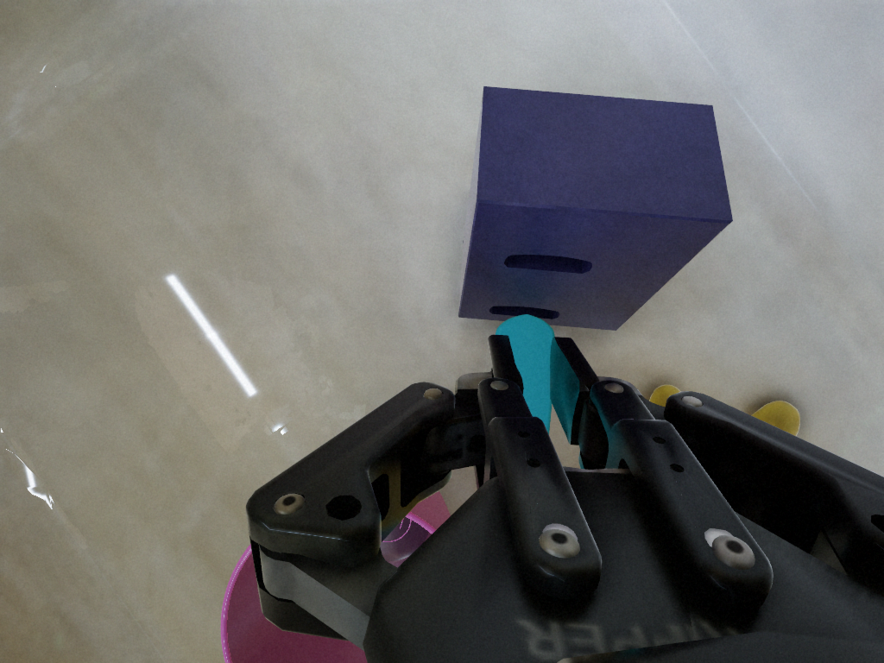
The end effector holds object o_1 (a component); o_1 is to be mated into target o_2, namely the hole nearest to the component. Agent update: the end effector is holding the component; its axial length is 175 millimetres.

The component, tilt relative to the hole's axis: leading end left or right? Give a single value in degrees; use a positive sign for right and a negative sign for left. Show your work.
Leading end at (525, 315)
20 mm back along its center line: (525, 368)
If it were straight, that would be at (524, 366)
The difference has a component of 0.3 px right
At about 2.79 px/mm, that's 0.3 / 2.79 = 0.1 mm
Its tail end leans asin(0.1 / 20) = 0° that way
So: 0

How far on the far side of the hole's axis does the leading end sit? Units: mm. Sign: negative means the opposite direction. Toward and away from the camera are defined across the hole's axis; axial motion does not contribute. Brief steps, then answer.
Leading end at (525, 315), hole at (524, 311)
Gap along the axis ≈ 3.1 mm
Pushed straight in, it lands at (525, 307)
Its miss has a component of 4.1 px towards the camera
Scale that way ≈ 1.08 px/mm
Offset = 4.1 / 1.08 = 3.8 mm
So: -3.8

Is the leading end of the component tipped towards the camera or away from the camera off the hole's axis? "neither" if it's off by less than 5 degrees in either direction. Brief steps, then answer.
If it were straight, the component would be seen about 66° from end-on
It's seen about 79° from end-on
Its tail end leans 79 - 66 = 13° away from the camera, so its leading end points towards the camera
So: Towards
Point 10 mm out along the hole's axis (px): (524, 336)
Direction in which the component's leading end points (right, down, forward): [0.04, -0.99, 0.15]
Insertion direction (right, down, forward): [0.08, -0.93, 0.36]
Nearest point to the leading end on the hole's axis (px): (524, 319)
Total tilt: 13 degrees
